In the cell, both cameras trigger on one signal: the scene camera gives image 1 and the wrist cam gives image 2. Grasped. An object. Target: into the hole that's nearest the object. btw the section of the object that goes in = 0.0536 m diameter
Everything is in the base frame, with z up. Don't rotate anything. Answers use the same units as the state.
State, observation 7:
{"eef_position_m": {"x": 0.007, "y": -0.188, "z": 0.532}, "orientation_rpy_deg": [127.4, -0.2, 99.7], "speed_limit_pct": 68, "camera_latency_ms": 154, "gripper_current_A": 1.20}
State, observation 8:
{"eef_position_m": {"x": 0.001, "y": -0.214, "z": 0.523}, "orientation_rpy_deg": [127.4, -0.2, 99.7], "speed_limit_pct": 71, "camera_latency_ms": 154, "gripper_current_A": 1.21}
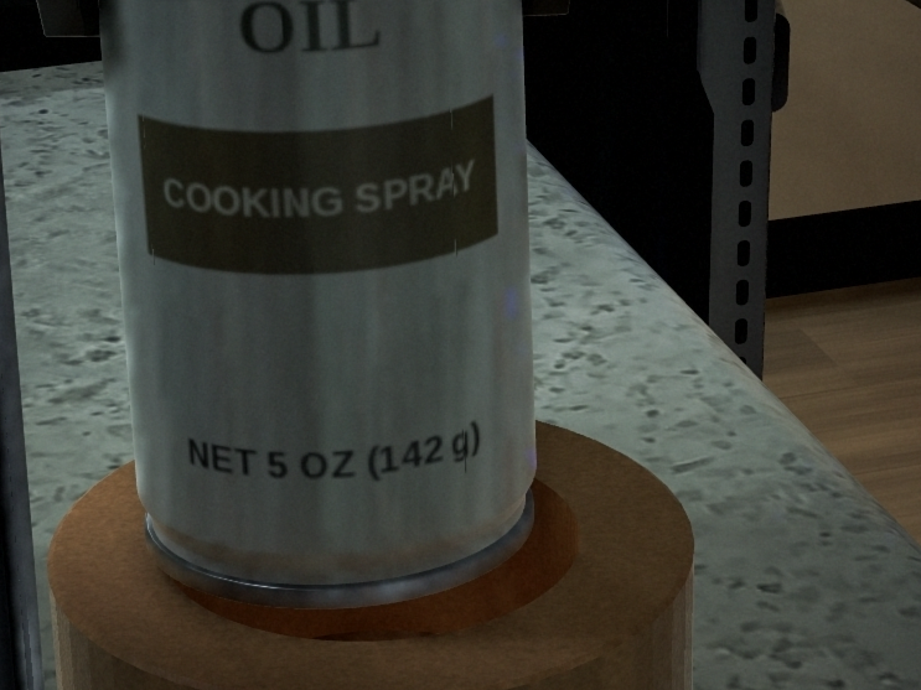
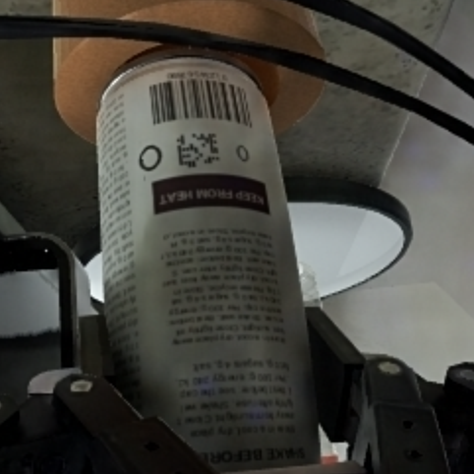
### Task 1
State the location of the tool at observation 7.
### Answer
{"x": 0.007, "y": -0.188, "z": 0.532}
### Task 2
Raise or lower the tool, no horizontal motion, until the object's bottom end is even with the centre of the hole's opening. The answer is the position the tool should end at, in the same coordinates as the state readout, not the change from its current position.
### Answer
{"x": 0.001, "y": -0.214, "z": 0.521}
